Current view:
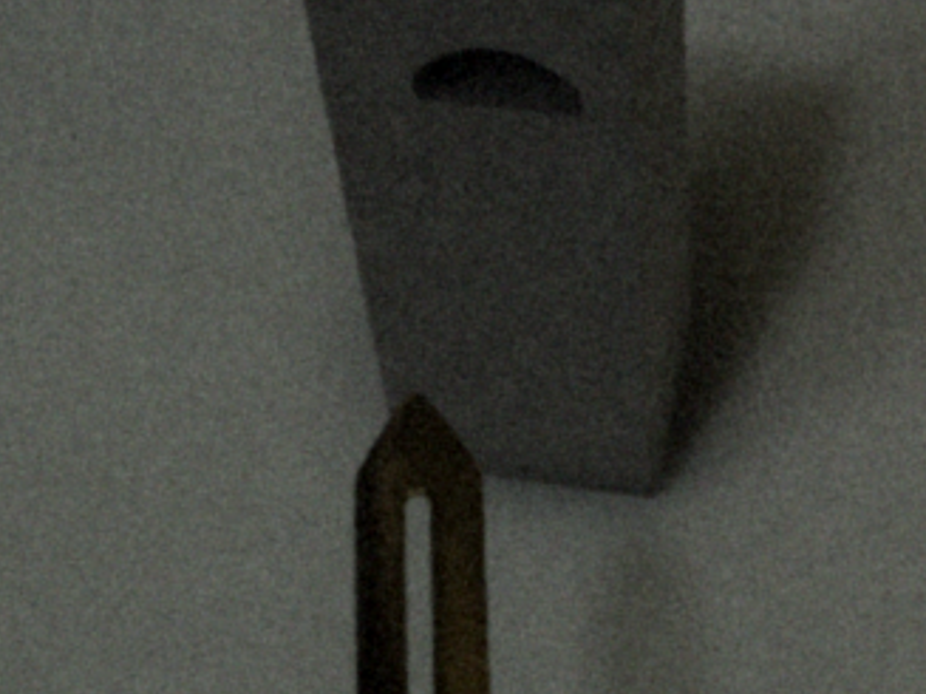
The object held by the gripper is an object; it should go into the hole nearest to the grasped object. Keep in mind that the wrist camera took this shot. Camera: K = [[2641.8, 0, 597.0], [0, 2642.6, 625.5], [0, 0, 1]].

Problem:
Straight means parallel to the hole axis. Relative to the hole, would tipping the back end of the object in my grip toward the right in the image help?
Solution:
No
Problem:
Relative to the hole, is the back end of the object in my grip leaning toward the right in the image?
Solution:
Yes
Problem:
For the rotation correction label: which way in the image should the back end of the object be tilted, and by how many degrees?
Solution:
Left, 13.2°
